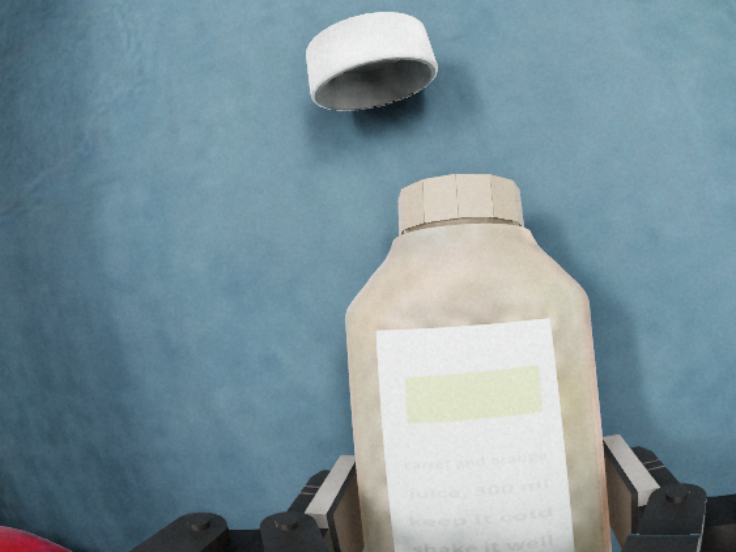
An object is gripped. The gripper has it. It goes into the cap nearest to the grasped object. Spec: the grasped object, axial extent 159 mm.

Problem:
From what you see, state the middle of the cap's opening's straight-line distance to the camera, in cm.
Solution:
16.1 cm

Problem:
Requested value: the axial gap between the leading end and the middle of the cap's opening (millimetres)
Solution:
40.6

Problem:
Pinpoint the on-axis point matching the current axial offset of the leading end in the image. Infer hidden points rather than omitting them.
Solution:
(407, 210)

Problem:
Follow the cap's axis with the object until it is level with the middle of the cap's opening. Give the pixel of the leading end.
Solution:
(423, 69)

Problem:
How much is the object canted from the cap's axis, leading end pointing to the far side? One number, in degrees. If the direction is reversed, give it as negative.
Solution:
11

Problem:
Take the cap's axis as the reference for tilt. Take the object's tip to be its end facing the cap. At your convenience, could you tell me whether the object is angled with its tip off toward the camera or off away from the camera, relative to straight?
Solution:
Away

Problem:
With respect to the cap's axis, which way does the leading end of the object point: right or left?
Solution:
Right

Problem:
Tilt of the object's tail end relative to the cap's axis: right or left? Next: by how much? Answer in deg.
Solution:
12 degrees left

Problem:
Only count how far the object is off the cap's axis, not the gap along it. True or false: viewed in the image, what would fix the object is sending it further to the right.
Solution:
False

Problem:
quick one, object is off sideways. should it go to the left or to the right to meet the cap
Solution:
to the left

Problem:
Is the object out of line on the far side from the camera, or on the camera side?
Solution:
On the camera side, 3.3 mm.

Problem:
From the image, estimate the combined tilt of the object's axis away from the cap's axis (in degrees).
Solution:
16
